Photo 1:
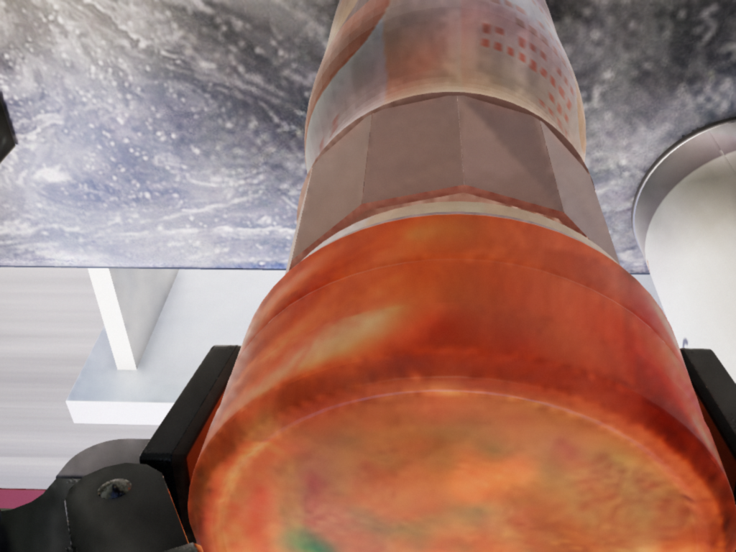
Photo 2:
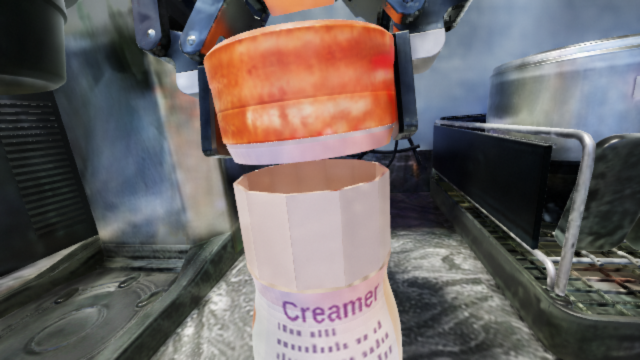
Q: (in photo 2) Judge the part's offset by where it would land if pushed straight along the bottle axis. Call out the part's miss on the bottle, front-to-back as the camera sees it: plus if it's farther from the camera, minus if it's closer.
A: +2.7 mm
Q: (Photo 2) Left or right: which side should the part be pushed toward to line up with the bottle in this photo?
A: left
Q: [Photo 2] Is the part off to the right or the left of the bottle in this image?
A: The right
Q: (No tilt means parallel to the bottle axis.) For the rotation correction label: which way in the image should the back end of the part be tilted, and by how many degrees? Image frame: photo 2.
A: Right, 2.3°
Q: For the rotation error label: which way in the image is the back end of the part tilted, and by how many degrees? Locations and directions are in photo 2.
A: Left, 2.3°
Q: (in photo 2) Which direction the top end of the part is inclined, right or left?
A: It is inclined to the left.
